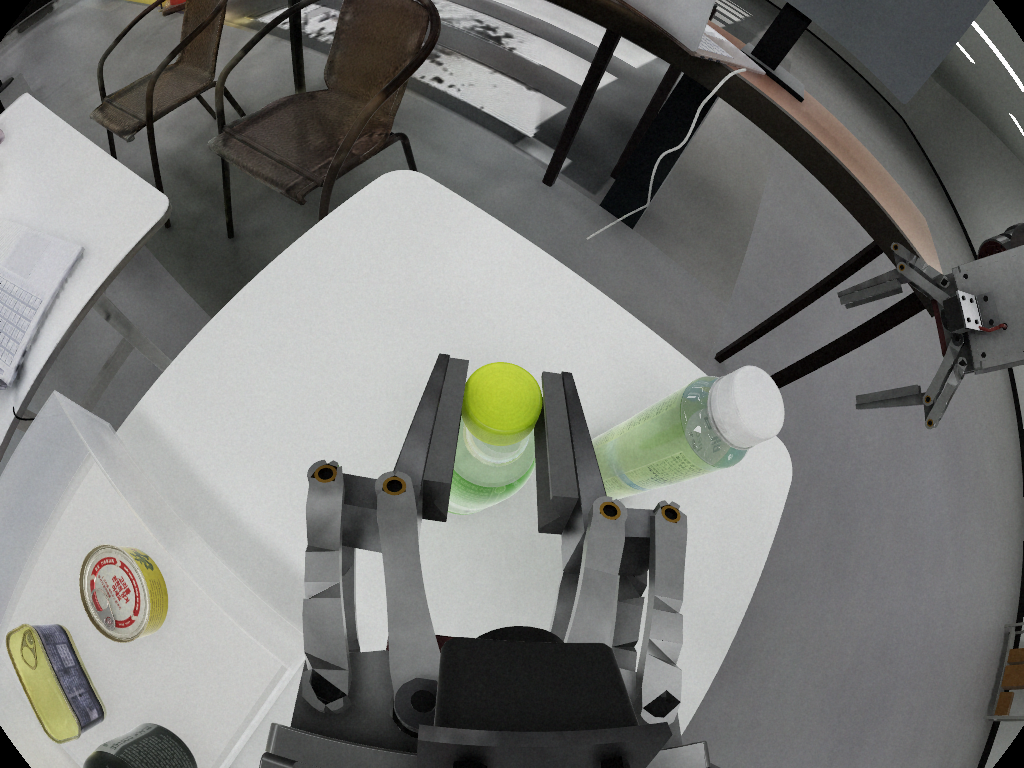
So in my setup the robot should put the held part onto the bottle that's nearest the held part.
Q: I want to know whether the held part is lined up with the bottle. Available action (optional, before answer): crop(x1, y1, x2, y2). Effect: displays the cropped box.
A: crop(400, 340, 530, 470)
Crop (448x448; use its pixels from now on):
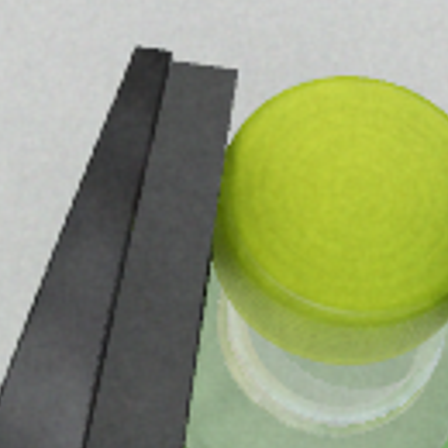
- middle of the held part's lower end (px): (343,239)
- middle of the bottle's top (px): (357,291)
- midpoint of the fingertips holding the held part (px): (352,157)
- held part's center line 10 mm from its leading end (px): (353,202)
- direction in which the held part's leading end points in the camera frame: [-0.14, 0.45, 0.88]
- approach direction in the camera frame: [-0.24, 0.35, 0.91]
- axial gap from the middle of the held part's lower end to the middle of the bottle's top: 21.1 mm
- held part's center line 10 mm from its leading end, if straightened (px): (362,211)
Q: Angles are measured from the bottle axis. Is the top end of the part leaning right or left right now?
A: Left
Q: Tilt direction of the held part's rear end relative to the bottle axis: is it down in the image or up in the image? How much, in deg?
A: 6 degrees up
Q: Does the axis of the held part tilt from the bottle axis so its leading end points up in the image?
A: no
